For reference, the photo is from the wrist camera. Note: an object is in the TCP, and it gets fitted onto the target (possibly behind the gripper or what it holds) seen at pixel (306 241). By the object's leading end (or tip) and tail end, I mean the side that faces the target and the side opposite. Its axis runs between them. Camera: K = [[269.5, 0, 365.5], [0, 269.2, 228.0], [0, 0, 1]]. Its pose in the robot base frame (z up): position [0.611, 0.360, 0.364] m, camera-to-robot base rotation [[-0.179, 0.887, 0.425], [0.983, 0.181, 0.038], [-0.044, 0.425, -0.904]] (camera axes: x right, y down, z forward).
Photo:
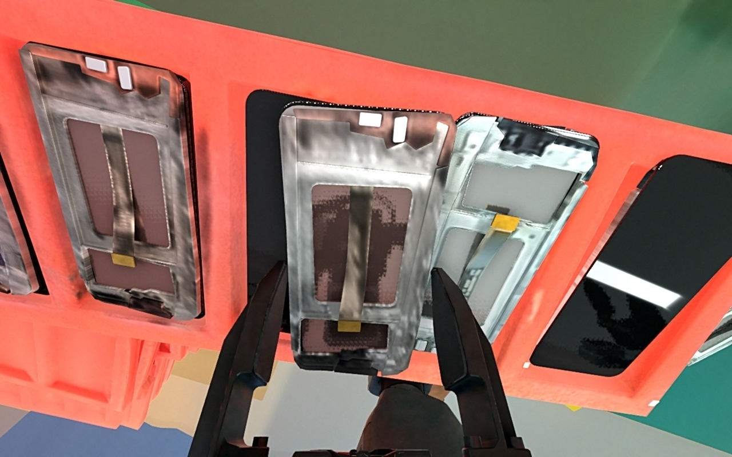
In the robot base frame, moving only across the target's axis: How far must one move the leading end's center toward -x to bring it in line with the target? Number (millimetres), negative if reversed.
-2.9
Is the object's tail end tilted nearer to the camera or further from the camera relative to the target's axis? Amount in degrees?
0°
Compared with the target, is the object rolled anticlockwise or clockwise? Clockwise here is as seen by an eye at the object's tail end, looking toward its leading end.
anticlockwise
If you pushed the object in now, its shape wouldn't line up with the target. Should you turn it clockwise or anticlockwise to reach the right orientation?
Turn it clockwise.
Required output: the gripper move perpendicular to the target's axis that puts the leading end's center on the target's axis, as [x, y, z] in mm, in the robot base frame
[2.9, -33.7, 0.0]
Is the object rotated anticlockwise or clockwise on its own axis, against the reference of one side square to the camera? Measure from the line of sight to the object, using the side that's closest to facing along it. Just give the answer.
clockwise
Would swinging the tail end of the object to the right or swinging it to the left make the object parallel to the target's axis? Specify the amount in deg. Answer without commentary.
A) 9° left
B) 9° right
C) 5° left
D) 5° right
C
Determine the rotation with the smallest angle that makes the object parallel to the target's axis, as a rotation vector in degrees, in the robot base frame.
[4, -1, 0]
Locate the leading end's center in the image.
(358, 269)
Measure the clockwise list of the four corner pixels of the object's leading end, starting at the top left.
(277, 98), (461, 113), (406, 368), (294, 366)
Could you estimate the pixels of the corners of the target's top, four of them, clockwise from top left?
(243, 84), (394, 114), (346, 343), (246, 326)
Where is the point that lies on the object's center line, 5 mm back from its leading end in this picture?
(358, 274)
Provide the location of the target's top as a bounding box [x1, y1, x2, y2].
[243, 84, 394, 343]
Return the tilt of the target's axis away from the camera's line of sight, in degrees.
32
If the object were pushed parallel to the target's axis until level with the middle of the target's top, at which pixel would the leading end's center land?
(361, 247)
